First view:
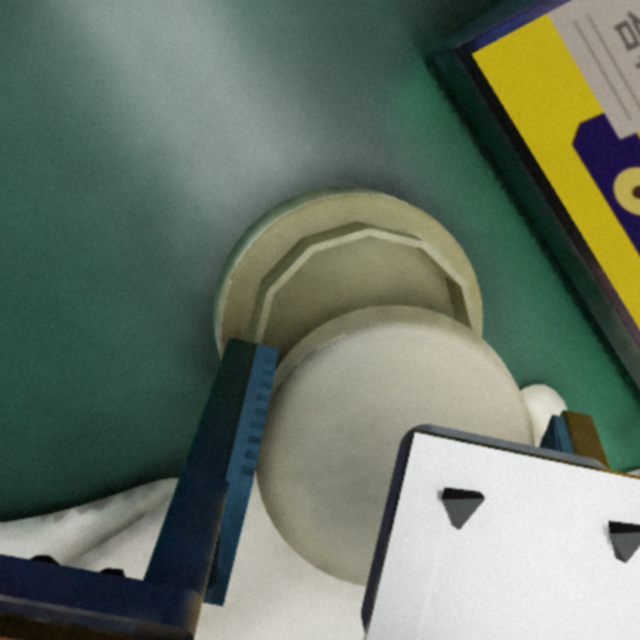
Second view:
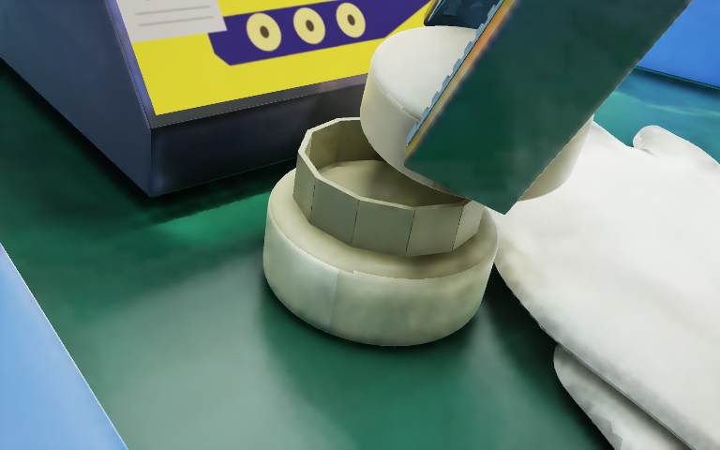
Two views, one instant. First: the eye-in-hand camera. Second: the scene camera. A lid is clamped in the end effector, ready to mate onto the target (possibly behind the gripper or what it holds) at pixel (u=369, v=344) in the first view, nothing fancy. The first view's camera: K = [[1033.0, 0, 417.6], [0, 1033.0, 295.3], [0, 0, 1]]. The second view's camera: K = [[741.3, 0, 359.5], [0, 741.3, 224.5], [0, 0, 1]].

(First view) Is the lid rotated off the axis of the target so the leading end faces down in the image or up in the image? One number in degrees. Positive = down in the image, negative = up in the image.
-0.2
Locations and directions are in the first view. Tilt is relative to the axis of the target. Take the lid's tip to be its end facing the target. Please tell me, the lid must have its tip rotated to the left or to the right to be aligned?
To the left.
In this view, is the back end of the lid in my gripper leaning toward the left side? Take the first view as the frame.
Yes
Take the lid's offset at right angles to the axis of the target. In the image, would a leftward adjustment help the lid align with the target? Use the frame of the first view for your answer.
Yes
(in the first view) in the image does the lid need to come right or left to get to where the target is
left
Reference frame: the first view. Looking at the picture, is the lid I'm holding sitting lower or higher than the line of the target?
lower
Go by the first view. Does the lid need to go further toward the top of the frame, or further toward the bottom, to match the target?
Further toward the top
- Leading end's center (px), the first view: [391, 433]
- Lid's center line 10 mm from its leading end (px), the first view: [395, 450]
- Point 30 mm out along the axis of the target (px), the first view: [405, 383]
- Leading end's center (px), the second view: [466, 134]
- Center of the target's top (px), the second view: [395, 157]
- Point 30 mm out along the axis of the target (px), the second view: [419, 35]
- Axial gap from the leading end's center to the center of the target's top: 6.1 mm
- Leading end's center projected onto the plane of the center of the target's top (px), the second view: [460, 156]
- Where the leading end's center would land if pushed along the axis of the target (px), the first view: [384, 424]
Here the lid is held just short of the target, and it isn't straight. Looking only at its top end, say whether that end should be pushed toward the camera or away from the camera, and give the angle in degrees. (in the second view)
Away from the camera, 7.8°
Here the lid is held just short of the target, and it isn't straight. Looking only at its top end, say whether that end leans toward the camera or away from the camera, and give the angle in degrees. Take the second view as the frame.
Toward the camera, 7.8°
